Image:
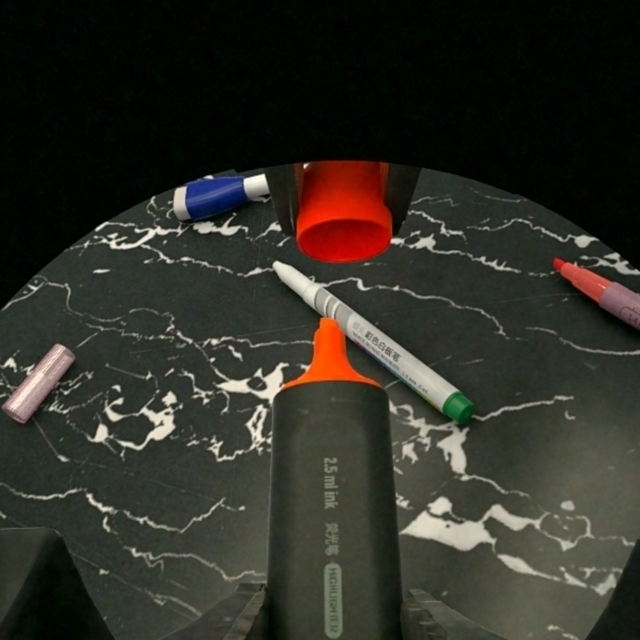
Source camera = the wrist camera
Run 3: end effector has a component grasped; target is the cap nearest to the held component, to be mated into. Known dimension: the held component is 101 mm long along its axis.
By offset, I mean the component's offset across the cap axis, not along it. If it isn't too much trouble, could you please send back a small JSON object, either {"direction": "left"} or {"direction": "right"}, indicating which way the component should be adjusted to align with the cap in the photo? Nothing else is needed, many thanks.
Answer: {"direction": "right"}

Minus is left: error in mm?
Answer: -4 mm

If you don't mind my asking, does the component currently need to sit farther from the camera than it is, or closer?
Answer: closer

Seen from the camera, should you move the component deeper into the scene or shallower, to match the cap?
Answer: Shallower

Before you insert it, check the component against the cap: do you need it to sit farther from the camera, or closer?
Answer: Closer
